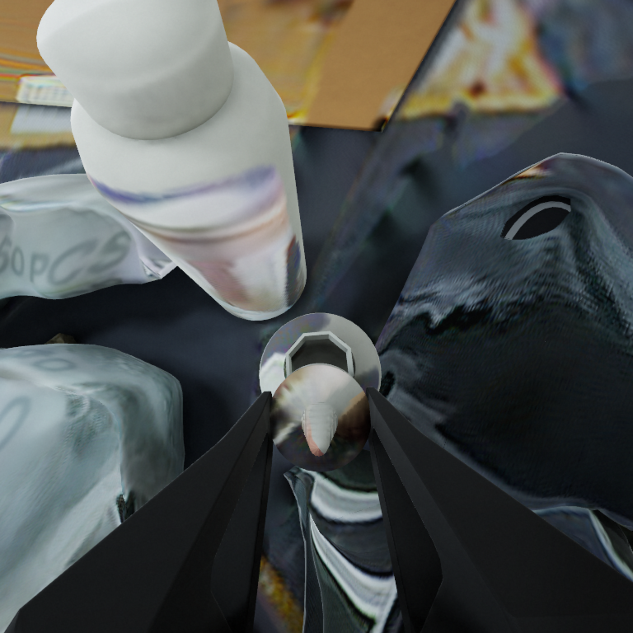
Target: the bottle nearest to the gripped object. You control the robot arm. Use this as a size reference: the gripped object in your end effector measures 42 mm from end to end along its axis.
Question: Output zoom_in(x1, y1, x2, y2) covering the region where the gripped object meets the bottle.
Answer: zoom_in(170, 280, 480, 590)
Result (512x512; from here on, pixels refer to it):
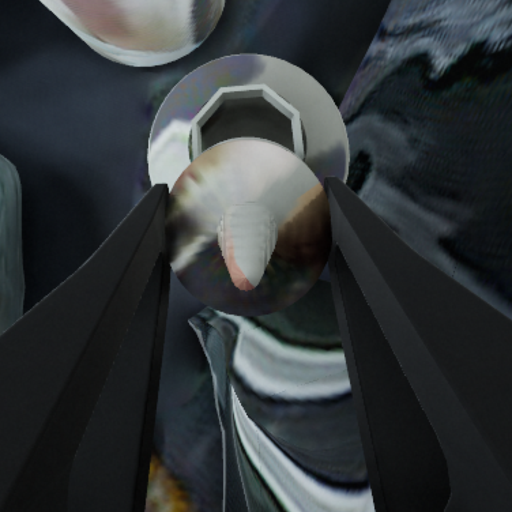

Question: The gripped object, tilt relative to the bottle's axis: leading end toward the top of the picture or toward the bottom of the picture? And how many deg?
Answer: Up, 11.0°

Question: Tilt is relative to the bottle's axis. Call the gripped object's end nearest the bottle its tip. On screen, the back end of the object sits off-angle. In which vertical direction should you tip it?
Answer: Up

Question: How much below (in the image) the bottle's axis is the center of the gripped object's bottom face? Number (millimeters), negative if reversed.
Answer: 18.6

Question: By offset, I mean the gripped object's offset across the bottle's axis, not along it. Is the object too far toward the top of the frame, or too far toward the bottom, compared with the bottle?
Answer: Too far toward the bottom

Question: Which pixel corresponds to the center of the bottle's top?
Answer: [247, 139]

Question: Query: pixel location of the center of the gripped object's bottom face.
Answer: [247, 213]

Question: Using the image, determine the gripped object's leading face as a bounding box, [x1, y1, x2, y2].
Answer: [172, 136, 323, 292]

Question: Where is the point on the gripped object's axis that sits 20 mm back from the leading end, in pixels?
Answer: [247, 237]

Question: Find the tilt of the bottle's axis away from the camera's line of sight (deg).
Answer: 6.5°

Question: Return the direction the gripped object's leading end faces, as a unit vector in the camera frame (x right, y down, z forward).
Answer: [0.02, 0.09, 1.00]

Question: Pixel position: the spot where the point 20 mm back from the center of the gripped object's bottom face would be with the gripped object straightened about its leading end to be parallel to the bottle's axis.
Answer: [247, 217]

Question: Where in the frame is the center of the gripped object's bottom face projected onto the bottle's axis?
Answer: [247, 136]

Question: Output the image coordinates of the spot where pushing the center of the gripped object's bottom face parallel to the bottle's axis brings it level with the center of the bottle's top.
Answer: [247, 212]

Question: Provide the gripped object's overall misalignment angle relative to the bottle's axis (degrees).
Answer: 11.0°
